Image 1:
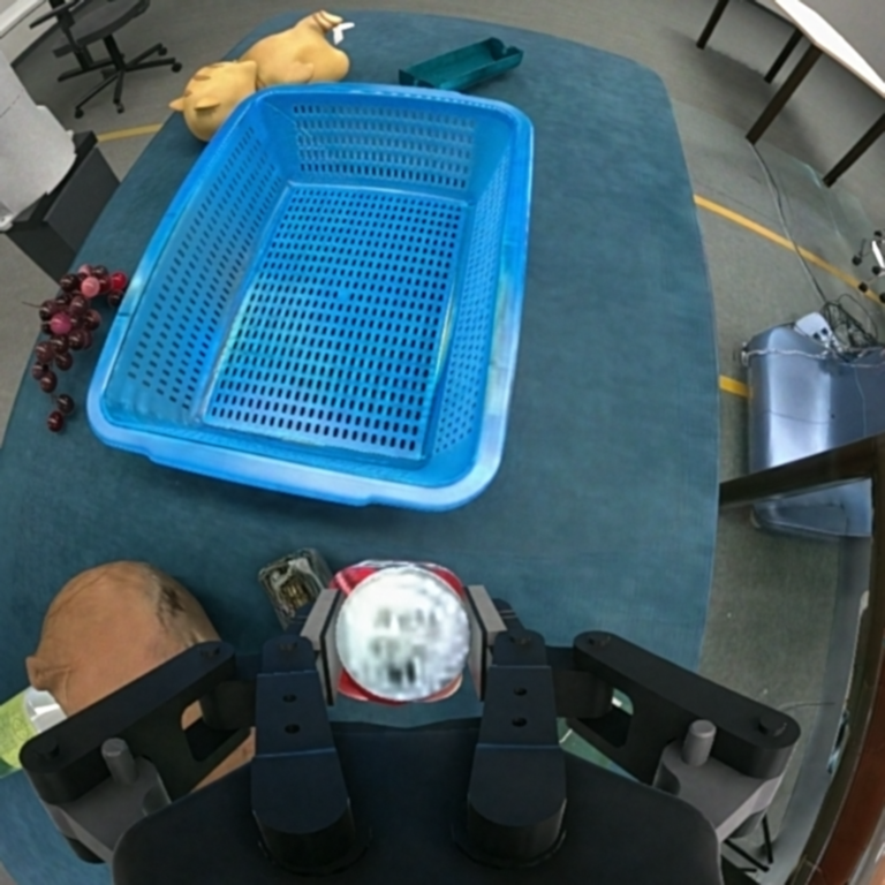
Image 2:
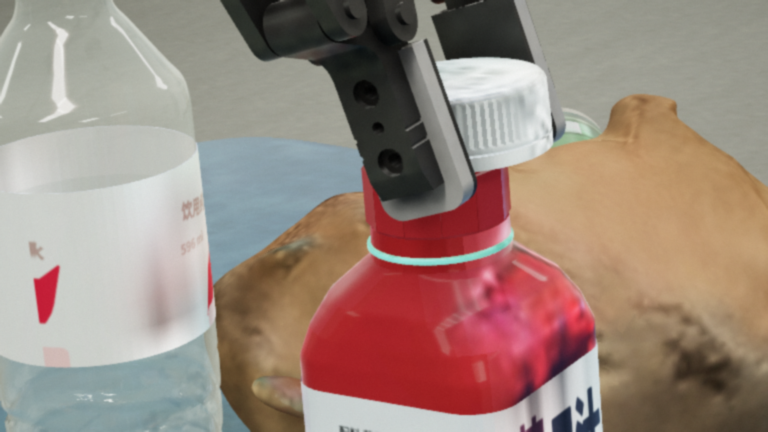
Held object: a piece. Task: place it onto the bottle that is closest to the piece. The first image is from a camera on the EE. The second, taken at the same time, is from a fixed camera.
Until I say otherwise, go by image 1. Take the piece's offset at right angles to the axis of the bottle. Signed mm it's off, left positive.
-4 mm

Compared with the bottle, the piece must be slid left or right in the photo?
Left

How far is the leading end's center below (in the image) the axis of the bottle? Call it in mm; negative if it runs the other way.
-12

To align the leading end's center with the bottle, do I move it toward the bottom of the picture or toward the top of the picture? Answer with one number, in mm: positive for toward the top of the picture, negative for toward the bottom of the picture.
-12

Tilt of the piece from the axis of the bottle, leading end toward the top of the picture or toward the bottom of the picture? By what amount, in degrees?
up, 1 deg
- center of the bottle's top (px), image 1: (392, 658)
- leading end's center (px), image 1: (404, 627)
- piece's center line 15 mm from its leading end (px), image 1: (403, 637)
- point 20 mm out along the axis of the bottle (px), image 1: (389, 674)
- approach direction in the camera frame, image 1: [-0.07, 0.24, 0.97]
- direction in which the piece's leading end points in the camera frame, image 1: [-0.07, 0.22, 0.97]
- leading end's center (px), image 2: (466, 148)
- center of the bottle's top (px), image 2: (434, 161)
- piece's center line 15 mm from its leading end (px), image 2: (460, 85)
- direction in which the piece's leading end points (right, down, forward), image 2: [0.10, 0.95, 0.30]
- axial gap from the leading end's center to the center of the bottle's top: 6 mm
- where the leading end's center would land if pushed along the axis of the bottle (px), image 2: (468, 171)
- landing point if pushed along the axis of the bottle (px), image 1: (404, 625)

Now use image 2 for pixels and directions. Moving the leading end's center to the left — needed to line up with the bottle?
yes

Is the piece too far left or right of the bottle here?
right
